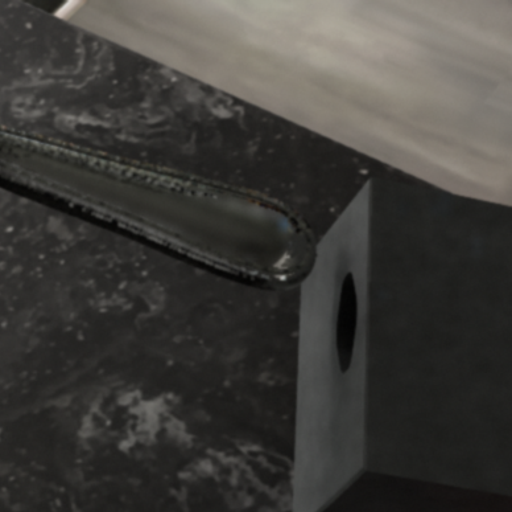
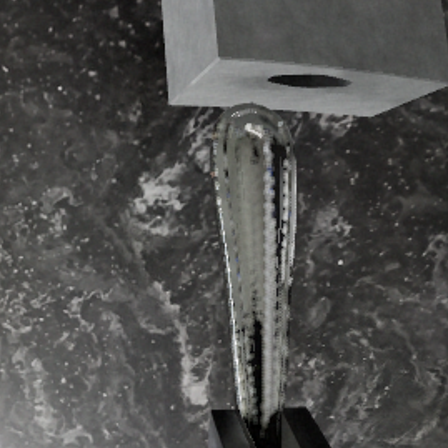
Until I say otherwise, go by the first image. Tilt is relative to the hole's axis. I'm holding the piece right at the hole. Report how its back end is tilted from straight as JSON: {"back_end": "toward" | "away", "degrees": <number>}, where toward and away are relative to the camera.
{"back_end": "toward", "degrees": 4}

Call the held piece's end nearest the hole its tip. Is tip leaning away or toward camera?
away

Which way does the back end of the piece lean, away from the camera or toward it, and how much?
Toward the camera, 4 degrees.

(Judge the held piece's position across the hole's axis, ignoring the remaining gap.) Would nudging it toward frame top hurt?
Yes

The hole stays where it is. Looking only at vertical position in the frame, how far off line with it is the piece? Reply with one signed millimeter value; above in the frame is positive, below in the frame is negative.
+12.0 mm

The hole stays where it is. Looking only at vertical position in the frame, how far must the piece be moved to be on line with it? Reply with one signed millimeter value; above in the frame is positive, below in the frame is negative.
-12.0 mm

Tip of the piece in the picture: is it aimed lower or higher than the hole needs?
lower

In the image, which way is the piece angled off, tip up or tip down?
Tip down

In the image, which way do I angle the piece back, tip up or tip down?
Tip up

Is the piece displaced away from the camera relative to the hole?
Yes

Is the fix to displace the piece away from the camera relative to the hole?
No

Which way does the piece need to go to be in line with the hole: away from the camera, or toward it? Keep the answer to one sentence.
It needs to go toward the camera.
